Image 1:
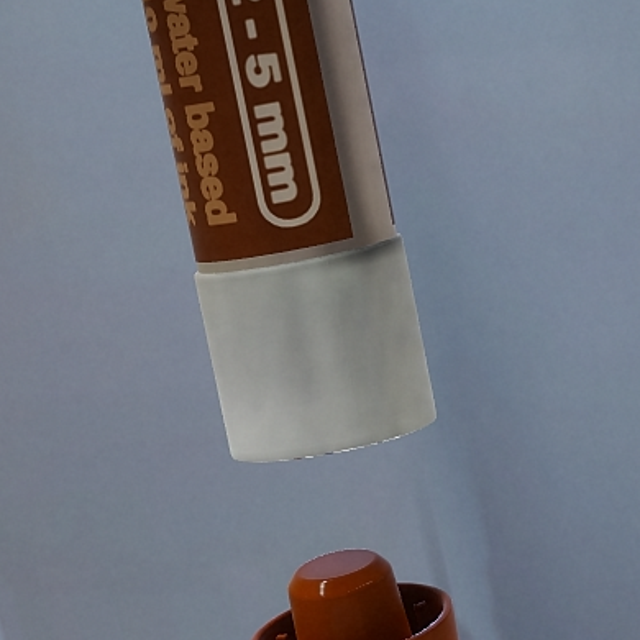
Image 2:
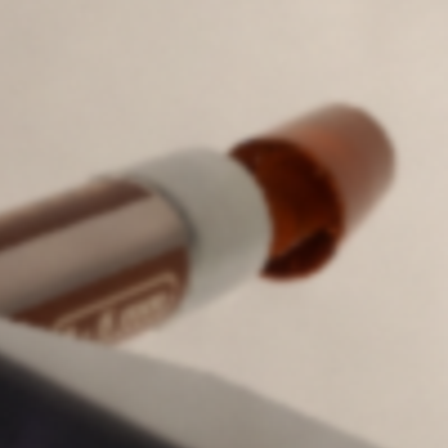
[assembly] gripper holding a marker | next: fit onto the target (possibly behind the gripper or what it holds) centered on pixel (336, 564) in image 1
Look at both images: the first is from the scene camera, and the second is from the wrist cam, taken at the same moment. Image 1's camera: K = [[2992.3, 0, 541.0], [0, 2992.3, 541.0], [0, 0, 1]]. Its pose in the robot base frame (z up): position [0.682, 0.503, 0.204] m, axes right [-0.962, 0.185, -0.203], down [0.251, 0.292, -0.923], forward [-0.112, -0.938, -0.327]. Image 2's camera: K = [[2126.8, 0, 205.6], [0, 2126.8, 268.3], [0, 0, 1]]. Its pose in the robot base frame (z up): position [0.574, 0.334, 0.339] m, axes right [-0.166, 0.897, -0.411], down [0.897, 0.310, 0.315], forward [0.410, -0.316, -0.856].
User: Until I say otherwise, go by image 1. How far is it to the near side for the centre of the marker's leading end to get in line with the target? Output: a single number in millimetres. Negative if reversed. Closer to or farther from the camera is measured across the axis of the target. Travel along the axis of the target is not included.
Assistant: 3
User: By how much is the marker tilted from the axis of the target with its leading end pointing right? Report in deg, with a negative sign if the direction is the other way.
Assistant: -2
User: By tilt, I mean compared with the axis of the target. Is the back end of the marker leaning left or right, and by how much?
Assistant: Right, 2°
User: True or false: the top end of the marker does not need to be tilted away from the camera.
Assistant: True
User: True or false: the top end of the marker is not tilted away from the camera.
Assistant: False
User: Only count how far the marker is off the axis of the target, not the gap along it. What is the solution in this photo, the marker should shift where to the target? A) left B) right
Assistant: A
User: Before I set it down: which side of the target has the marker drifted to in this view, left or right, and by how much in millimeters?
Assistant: Right, 2 millimeters
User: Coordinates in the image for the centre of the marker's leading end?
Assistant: [334, 438]
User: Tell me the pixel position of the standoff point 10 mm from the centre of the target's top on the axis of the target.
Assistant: [309, 455]
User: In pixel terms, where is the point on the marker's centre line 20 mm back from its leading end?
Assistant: [289, 208]
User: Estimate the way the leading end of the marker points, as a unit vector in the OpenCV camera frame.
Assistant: [0.18, 0.97, 0.19]
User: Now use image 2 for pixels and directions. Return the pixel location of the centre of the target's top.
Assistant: [256, 224]
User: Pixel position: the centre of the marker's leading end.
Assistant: [203, 223]
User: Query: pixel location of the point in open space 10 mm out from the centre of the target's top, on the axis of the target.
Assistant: [221, 250]
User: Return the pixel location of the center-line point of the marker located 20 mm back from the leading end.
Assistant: [104, 262]
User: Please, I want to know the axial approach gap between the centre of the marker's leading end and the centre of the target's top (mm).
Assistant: 10
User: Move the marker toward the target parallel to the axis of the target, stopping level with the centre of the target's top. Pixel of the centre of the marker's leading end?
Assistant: [239, 197]
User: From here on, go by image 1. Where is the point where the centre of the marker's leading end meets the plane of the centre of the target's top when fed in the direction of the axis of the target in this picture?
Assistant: [361, 547]
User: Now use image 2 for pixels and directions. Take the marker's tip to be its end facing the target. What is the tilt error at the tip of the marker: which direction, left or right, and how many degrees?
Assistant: Right, 7°
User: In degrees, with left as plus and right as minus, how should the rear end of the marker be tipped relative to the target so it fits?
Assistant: -7°
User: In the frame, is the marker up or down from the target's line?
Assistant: It's up from the line in the frame.
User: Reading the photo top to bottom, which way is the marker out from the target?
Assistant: Toward the top
